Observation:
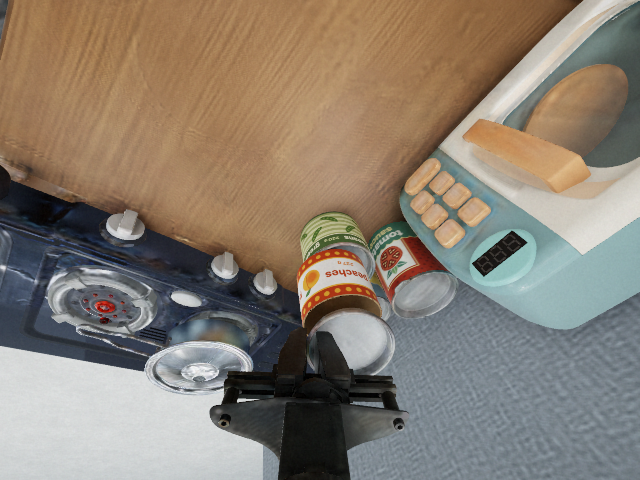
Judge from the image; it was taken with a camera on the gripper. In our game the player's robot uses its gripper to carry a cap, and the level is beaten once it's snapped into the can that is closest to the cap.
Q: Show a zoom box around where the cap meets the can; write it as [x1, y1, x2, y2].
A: [280, 260, 430, 410]
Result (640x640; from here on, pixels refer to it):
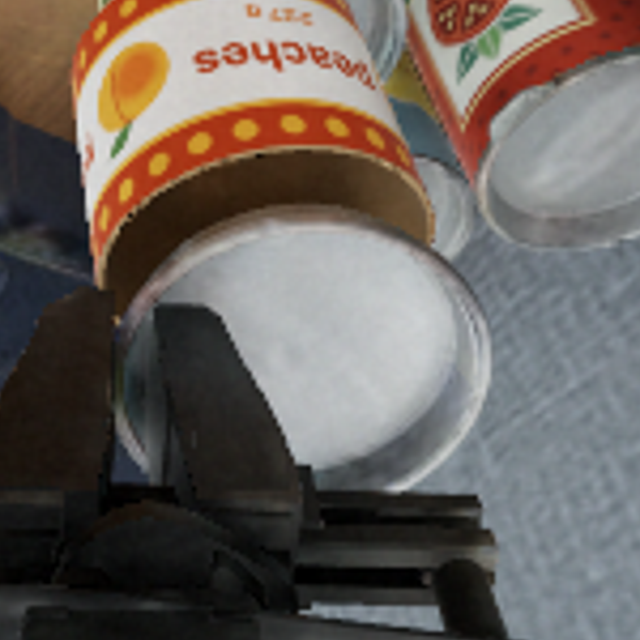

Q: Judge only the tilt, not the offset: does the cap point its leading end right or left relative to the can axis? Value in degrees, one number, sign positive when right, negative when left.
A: 2

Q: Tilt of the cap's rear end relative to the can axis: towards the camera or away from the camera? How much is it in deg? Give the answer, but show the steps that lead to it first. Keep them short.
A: If it were straight, the cap would be seen about 59° from end-on
It's seen about 43° from end-on
Its rear end leans 59 - 43 = 16° towards the camera, so its leading end points away from the camera
Answer: Towards, 16°

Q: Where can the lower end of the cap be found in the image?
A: (293, 342)

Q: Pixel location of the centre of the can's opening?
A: (267, 259)

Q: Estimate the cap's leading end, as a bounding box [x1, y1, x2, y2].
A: [124, 202, 459, 469]

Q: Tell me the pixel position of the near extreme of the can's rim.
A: (239, 154)

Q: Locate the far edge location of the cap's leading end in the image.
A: (323, 464)

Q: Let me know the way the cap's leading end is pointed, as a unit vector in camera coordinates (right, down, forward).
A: [-0.06, -0.38, 0.92]

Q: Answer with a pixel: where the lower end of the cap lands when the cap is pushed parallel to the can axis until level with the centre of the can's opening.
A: (271, 260)
